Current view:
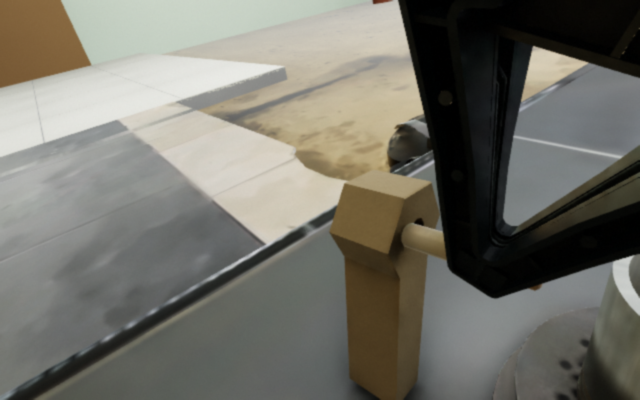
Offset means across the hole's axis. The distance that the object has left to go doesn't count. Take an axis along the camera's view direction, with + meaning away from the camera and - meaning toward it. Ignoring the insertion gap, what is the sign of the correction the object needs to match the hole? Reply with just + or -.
+
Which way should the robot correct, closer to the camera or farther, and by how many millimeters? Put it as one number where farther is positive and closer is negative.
+7.7 mm
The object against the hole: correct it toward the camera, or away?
away
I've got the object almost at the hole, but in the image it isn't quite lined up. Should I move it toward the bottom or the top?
top
